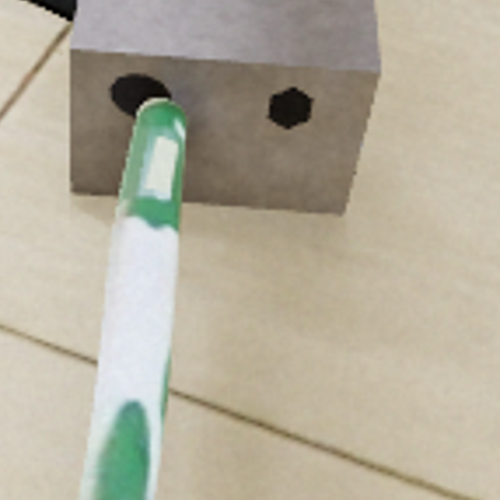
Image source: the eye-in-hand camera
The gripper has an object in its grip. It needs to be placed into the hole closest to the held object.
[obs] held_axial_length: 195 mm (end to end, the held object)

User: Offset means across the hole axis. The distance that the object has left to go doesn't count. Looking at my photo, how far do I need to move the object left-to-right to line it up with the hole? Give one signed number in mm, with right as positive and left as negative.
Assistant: -5.2 mm

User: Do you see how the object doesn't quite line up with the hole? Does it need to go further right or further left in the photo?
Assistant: It needs to go further left.

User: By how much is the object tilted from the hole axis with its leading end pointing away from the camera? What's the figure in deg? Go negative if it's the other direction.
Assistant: -1.2

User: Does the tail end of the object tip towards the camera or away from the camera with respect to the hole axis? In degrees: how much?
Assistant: 1.2 degrees away

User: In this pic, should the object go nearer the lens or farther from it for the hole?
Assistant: Nearer

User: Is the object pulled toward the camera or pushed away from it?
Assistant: pushed

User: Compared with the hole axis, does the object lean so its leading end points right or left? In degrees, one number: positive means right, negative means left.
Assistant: 0.8

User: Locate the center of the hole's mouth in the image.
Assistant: (141, 97)

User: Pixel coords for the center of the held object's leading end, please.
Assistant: (162, 116)

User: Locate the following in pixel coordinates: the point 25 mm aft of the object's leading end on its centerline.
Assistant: (153, 191)

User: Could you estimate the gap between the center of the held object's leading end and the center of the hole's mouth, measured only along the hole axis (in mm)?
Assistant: 3.0

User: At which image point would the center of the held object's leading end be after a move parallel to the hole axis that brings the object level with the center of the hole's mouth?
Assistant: (163, 108)

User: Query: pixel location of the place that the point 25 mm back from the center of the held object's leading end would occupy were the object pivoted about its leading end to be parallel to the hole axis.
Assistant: (155, 189)
